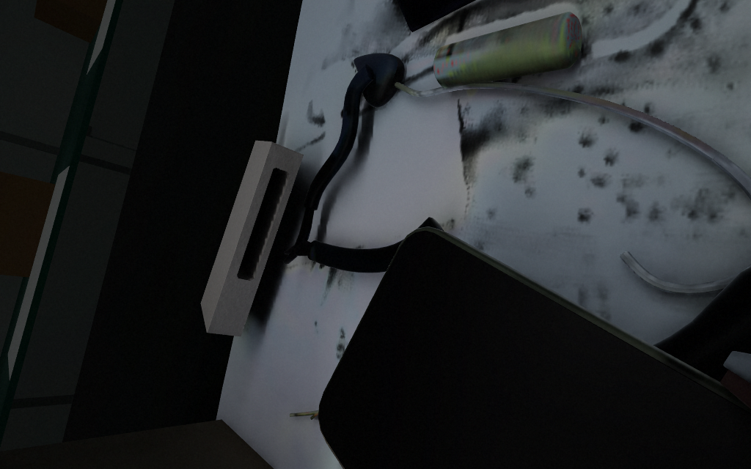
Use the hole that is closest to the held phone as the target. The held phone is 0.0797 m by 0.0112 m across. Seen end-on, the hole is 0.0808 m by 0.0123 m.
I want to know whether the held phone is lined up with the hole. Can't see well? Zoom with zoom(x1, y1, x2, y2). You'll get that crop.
zoom(50, 9, 510, 469)
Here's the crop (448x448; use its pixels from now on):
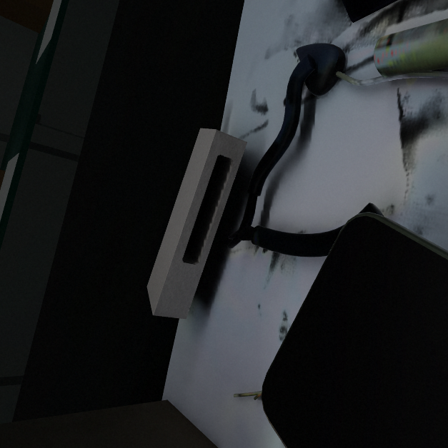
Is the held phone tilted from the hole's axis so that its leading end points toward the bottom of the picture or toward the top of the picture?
Up
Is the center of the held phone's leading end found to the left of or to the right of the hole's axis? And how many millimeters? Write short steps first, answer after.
Leading end at (310, 304), hole at (208, 210)
Gap along the axis ≈ 154.3 mm
Pushed straight in, it lands at (210, 212)
Its miss has a component of 2.3 px to the right
Scale that way ≈ 1.44 px/mm
Offset = 2.3 / 1.44 = 1.6 mm
=> Right, 1.6 mm
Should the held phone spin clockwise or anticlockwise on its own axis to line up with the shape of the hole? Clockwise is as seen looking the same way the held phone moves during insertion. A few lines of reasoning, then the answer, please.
Across its leading end, its midline runs from (268, 383) to (354, 219)
Matched to the hole, that would run from (272, 383) to (351, 218)
So it's rolled about 3° clockwise
=> Anticlockwise
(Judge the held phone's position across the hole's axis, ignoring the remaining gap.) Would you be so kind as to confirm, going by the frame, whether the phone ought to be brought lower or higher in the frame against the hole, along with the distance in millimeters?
Higher, 1.2 mm
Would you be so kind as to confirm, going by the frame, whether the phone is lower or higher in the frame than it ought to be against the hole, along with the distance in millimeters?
Lower, 1.2 mm
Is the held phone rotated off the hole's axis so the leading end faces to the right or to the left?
Left
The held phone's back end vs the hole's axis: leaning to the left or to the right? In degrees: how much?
Right, 10 degrees
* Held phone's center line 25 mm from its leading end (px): (358, 351)
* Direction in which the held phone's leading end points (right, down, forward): [-0.60, -0.41, 0.68]
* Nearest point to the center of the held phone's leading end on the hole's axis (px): (306, 302)
